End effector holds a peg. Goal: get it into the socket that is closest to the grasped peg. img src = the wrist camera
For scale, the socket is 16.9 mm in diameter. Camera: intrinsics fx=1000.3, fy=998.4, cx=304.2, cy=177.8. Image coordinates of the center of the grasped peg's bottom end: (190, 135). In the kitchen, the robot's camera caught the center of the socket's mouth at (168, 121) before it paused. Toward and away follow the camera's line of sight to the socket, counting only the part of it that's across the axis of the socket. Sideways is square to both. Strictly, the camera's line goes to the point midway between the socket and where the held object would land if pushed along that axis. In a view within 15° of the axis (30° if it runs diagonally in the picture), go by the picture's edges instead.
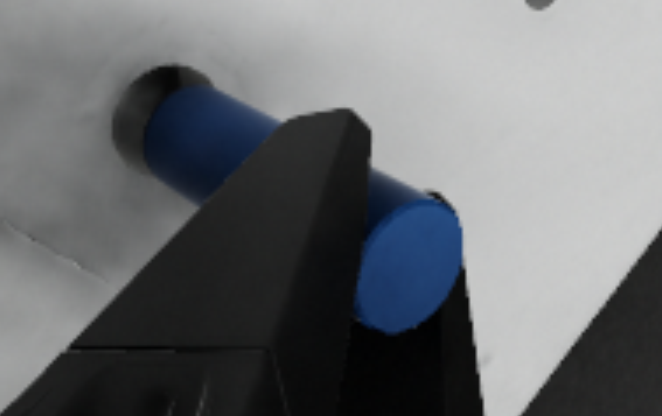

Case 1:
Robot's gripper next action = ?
Tilt the peg's back end 4 degrees down in the image, pivoting on its leading end. Shift the peg 3 mm closer to the camera. Then push it straight in.
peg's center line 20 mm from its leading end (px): (265, 180)
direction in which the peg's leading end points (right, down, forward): [-0.57, -0.32, 0.75]
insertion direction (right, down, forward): [-0.53, -0.38, 0.76]
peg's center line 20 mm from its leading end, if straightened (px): (257, 188)
